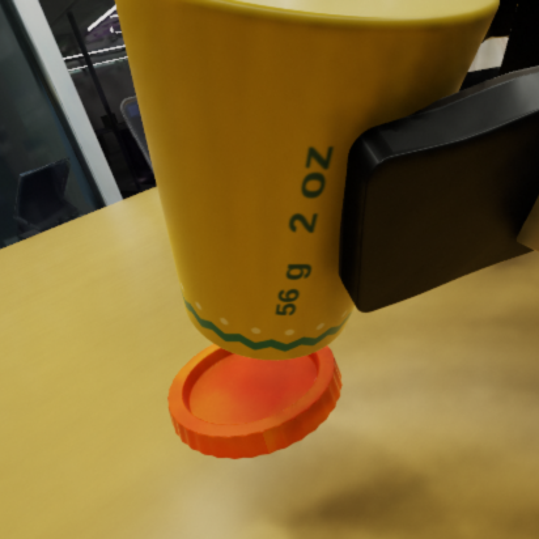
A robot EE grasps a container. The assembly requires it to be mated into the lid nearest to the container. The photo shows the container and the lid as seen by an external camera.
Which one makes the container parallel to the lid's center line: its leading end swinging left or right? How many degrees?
Right, 14°

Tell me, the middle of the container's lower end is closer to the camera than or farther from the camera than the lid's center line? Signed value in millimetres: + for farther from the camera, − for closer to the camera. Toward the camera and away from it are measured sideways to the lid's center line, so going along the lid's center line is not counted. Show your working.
Leading end at (267, 296), lid at (249, 373)
Gap along the axis ≈ 28.1 mm
Pushed straight in, it lands at (293, 396)
Its miss has a component of 34.7 px closer to the camera
Scale that way ≈ 2.29 px/mm
Offset = 34.7 / 2.29 = 15.2 mm
=> -15.2

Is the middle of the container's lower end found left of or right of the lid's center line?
Right

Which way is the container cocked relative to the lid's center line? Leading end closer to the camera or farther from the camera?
Farther
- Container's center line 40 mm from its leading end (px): (294, 61)
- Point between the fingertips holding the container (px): (273, 164)
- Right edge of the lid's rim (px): (316, 353)
